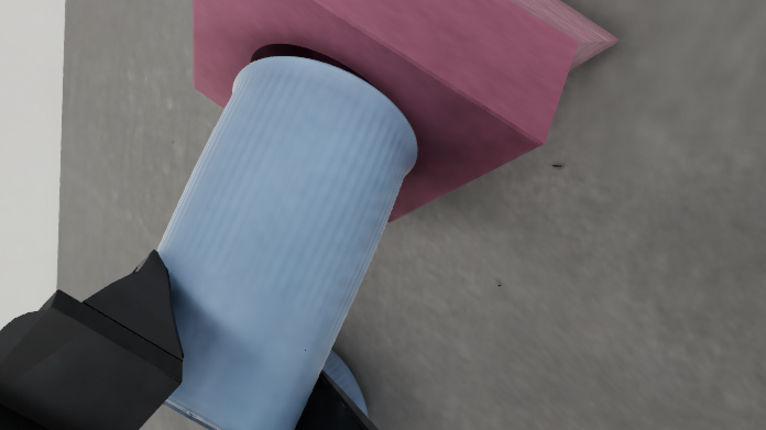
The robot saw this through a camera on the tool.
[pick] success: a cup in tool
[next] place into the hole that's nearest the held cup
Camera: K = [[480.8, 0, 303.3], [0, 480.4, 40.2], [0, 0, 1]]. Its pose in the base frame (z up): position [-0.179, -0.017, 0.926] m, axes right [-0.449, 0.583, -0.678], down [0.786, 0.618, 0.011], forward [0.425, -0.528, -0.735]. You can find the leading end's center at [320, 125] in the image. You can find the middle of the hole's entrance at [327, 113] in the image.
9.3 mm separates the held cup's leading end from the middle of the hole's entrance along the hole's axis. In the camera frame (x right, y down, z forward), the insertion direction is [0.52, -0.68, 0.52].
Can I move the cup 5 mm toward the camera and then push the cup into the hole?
Not yet. That move goes the wrong way. Tilt the cup's rear end 8° left and 8° away from the camera, pivoting on its leading end. Shift the cup 5 mm away from the camera. Then slide it straight in.
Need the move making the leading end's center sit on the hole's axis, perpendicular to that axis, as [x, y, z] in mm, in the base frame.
[4.6, -1.8, -2.5]
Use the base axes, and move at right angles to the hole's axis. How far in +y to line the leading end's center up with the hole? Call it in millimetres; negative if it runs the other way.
-2
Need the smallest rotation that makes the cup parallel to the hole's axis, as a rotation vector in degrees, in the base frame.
[7, 5, -8]
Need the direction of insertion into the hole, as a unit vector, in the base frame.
[-0.55, -0.39, -0.74]
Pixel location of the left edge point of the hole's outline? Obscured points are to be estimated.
[250, 60]
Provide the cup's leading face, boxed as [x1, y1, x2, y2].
[234, 54, 417, 182]
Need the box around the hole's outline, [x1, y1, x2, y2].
[250, 43, 417, 173]
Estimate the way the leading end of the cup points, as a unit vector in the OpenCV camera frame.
[0.37, -0.67, 0.64]
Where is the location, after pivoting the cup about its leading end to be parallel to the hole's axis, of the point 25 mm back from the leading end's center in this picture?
[289, 172]
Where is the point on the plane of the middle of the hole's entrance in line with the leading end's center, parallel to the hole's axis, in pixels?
[331, 109]
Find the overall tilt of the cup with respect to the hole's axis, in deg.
11
